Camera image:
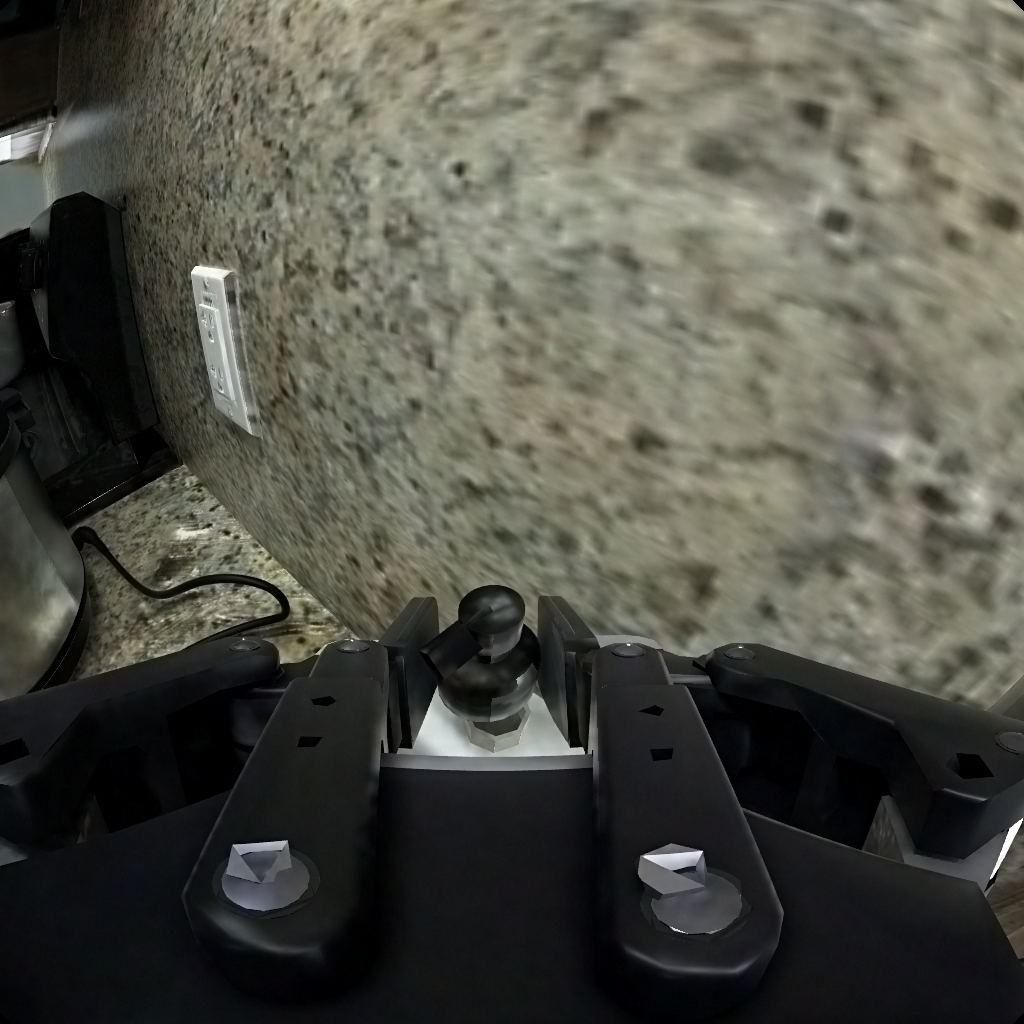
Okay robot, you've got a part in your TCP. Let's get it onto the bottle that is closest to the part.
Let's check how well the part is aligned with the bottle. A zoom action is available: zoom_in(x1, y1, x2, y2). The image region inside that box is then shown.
zoom_in(360, 570, 620, 830)
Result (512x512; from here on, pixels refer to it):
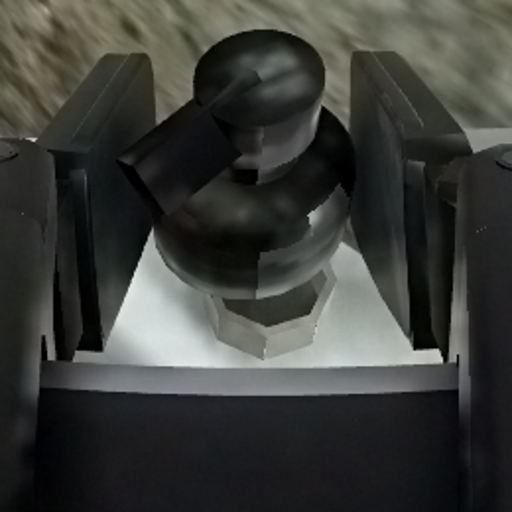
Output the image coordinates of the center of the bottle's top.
[269, 275]
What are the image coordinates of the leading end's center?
[249, 219]
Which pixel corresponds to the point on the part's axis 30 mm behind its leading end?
[259, 76]
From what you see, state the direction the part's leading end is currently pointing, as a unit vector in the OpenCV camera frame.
[-0.07, 0.77, 0.64]
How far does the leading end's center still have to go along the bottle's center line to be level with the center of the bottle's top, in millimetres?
19.1 mm
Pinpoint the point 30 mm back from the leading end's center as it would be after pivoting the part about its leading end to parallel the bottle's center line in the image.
[264, 75]
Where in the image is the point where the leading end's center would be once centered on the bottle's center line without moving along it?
[278, 209]
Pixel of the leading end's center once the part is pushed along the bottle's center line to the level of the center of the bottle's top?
[243, 284]
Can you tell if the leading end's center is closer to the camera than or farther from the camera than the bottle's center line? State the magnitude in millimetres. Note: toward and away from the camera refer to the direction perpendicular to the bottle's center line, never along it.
Closer, 2.0 mm
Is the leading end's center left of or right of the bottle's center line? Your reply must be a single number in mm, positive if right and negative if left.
-3.6
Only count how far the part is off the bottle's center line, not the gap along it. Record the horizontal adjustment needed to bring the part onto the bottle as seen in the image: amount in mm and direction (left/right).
3.6 mm right
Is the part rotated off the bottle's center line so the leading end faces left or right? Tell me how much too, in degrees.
Right, 1°
